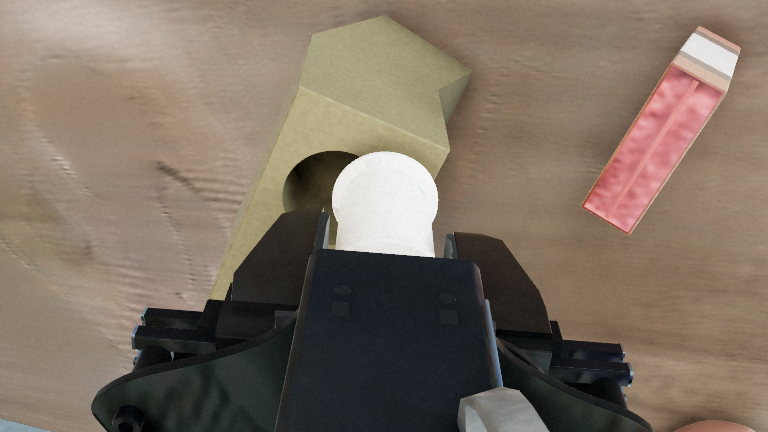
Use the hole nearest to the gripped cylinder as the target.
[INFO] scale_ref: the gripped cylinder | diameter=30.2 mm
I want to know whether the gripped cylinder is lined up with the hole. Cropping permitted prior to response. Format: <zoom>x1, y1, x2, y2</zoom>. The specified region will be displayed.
<zoom>190, 0, 540, 350</zoom>
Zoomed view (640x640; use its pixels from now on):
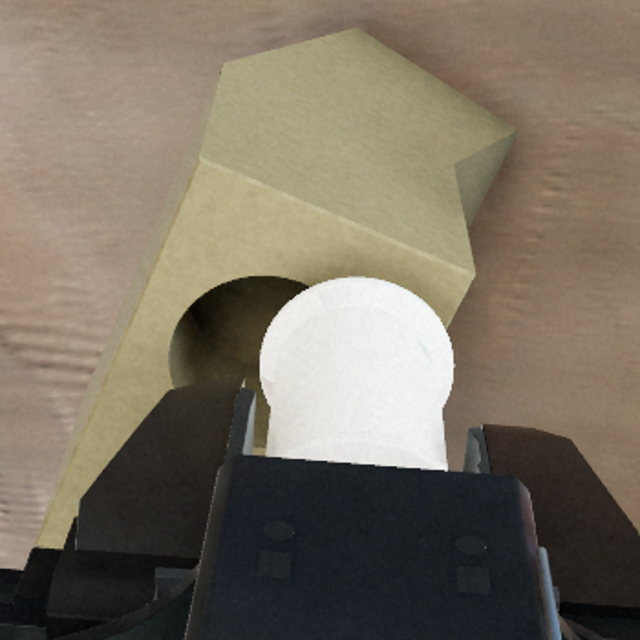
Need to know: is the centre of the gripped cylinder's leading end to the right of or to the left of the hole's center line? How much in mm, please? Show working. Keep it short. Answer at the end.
Leading end at (356,364), hole at (265,364)
Gap along the axis ≈ 4.3 mm
Pushed straight in, it lands at (356,352)
Its miss has a component of 90.6 px to the right
Scale that way ≈ 6.26 px/mm
Offset = 90.6 / 6.26 = 14.5 mm
So: Right, 14.5 mm
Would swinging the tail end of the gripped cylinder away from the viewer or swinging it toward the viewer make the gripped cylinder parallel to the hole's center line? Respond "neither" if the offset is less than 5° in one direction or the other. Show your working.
If it were straight, the gripped cylinder would be seen about 27° from end-on
It's seen about 27° from end-on
Its tail end leans 27 - 27 = 0°
So: neither
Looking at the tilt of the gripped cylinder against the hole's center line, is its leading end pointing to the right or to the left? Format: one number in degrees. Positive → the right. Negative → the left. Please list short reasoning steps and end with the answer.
Leading end at (356,364)
20 mm back along its center line: (356,427)
If it were straight, that would be at (358,427)
The difference has a component of 1.8 px to the left
At about 6.9 px/mm, that's 1.8 / 6.9 = 0.3 mm
Its tail end leans asin(0.3 / 20) = 1° that way, so its leading end points to the right
So: 1
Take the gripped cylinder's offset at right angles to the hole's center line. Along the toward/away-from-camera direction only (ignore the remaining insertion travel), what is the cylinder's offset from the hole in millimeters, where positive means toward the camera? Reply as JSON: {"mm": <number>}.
{"mm": 2.7}
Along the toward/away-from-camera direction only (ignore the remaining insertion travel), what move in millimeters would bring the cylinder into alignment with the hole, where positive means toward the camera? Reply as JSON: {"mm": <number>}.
{"mm": -2.7}
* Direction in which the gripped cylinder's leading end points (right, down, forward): [0.00, -0.47, 0.88]
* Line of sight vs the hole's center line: 27°
